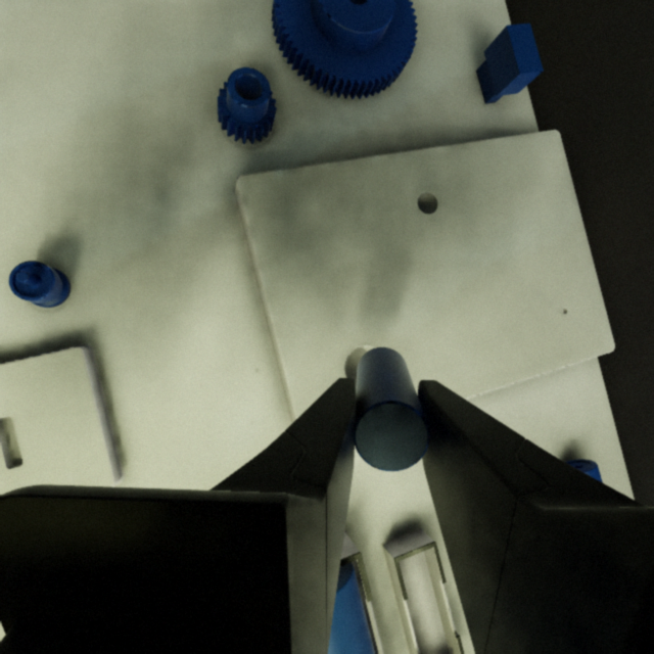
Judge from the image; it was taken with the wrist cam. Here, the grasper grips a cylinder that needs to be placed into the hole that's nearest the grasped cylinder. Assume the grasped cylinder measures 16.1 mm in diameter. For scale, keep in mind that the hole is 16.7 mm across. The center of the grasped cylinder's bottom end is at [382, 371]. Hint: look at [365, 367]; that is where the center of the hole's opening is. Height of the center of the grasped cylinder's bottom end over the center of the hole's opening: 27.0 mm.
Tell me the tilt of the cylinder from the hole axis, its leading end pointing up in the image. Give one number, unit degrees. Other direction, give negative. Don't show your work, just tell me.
+16
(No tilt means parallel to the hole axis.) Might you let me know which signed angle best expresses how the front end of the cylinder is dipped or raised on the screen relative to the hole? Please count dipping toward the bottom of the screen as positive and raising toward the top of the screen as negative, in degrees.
-16°
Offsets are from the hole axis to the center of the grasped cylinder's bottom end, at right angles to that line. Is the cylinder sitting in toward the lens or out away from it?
in
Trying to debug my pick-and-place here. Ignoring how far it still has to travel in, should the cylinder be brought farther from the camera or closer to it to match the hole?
Farther
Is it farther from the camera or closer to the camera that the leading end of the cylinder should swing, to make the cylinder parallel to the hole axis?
Closer
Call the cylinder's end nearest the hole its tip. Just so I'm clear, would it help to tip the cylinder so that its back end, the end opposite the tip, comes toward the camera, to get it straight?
No
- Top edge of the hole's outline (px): [367, 345]
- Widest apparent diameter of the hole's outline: 44 px
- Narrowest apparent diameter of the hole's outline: 41 px
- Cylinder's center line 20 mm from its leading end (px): [384, 391]
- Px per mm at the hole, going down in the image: 2.6
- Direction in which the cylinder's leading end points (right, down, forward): [0.08, -0.19, 0.98]
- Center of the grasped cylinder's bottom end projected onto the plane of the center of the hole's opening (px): [356, 369]
